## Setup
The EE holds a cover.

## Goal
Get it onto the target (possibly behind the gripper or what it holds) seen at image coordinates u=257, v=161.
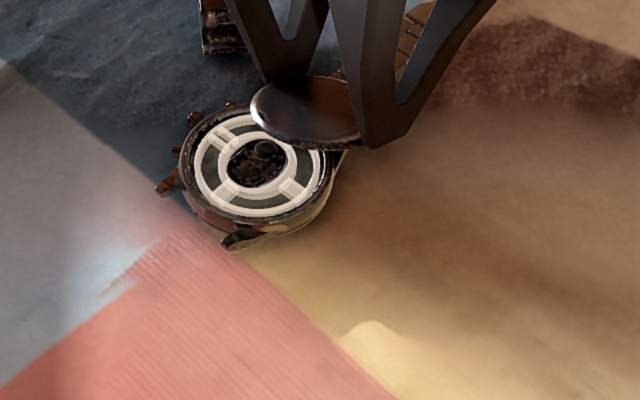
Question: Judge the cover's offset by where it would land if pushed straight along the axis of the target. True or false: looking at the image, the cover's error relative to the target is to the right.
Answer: True
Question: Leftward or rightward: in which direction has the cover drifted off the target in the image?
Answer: Rightward
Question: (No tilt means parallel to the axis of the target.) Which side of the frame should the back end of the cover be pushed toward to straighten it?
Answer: Left
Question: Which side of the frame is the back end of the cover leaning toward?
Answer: Right
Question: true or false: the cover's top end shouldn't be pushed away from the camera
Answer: true
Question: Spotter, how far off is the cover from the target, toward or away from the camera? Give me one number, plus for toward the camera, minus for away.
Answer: -13.2 mm
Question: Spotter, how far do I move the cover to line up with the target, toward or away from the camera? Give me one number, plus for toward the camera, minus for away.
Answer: +13.2 mm
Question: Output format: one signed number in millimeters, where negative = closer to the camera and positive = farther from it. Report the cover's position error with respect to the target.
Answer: 13.2
